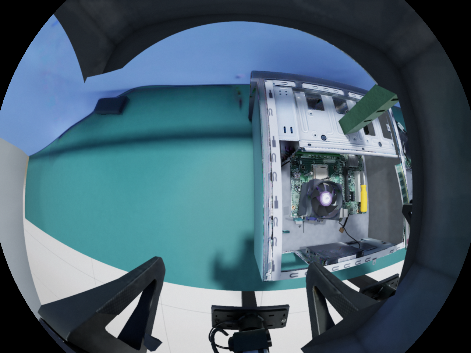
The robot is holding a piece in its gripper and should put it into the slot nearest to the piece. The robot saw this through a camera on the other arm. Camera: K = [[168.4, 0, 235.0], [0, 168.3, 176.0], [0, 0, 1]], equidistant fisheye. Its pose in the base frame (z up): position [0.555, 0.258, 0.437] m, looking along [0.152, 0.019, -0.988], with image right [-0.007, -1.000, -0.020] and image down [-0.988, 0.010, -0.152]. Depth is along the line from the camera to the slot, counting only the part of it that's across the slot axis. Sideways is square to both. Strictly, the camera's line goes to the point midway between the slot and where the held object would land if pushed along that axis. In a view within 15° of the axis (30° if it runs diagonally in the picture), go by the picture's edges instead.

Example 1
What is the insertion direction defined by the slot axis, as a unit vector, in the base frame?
[0.97, 0.24, 0.00]
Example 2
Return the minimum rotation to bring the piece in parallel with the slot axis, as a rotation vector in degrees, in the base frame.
[1, -2, 4]
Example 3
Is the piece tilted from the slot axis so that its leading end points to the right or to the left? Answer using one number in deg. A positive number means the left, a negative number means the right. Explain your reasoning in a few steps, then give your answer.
Leading end at x=398, y=164
50 mm back along its center line: x=405, y=197
If it were straight, that would be at x=405, y=196
The difference has a component of 0.1 px to the left
At about 0.58 px/mm, that's 0.1 / 0.58 = 0.2 mm
Its rear end leans asin(0.2 / 50) = 0° that way
So: 0
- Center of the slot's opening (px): x=380, y=111
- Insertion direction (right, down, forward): [-0.25, -0.96, 0.15]
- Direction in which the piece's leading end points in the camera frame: [-0.18, -0.96, 0.19]
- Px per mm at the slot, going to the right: 0.6
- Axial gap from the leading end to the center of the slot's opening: 83.1 mm
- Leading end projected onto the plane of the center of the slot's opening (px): x=378, y=112
